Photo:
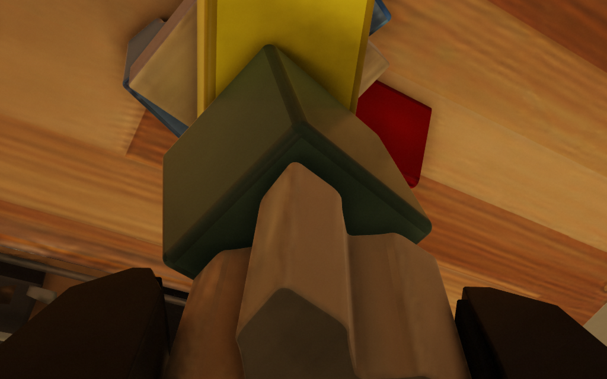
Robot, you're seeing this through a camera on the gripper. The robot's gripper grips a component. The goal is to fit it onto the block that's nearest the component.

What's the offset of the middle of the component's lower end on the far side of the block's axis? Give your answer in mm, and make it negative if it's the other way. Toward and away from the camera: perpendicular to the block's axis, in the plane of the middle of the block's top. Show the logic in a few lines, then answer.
Leading end at (311, 271), block at (303, 248)
Gap along the axis ≈ 5.3 mm
Pushed straight on, it lands at (304, 247)
Its miss has a component of 1.2 px towards the camera
Scale that way ≈ 5.18 px/mm
Offset = 1.2 / 5.18 = 0.2 mm
Final answer: -0.2

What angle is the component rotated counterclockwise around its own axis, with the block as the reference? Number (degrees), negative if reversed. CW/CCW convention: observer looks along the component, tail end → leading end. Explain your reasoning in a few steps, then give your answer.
Across its leading end, its midline runs from (237, 224) to (380, 314)
Matched to the block, that would run from (244, 217) to (372, 320)
So it's rolled about 7° counterclockwise
Final answer: 7

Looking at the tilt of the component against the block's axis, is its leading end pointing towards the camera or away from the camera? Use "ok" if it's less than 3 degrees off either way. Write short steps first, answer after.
Leading end at (311, 271)
10 mm back along its center line: (310, 320)
If it were straight, that would be at (327, 326)
The difference has a component of 8.5 px towards the camera
At about 5.47 px/mm, that's 8.5 / 5.47 = 1.6 mm
Its tail end leans asin(1.6 / 10) = 9° that way, so its leading end points away from the camera
Final answer: Away

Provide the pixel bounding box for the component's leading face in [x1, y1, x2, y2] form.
[188, 157, 440, 364]
